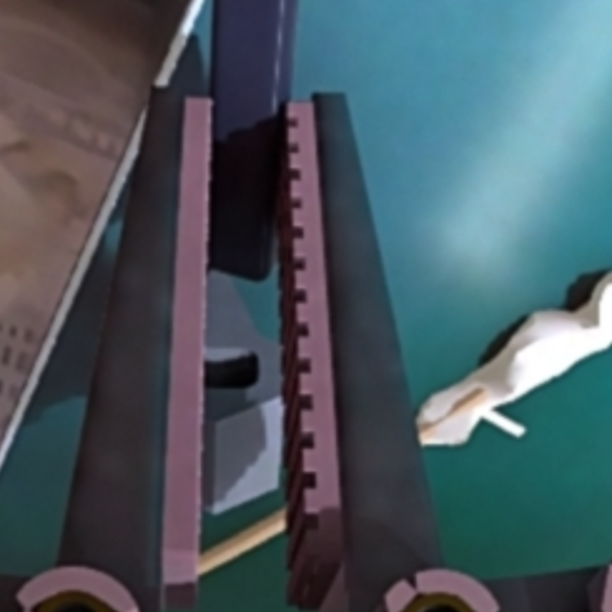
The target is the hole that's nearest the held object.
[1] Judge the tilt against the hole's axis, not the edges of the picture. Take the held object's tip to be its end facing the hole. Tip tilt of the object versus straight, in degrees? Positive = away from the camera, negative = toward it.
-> +2°
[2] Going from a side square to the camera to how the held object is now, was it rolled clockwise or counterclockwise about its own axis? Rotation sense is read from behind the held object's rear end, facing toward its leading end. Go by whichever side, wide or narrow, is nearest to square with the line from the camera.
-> clockwise
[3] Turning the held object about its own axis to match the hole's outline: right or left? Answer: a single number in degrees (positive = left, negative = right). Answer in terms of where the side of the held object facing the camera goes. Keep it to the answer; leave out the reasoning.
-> -21
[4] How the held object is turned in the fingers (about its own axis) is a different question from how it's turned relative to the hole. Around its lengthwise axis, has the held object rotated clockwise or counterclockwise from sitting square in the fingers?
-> clockwise
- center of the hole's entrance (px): [216, 367]
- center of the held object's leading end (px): [238, 269]
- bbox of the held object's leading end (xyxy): [202, 250, 275, 288]
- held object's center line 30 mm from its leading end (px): [250, 86]
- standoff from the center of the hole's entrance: 20 mm
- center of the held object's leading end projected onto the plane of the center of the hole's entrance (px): [235, 368]
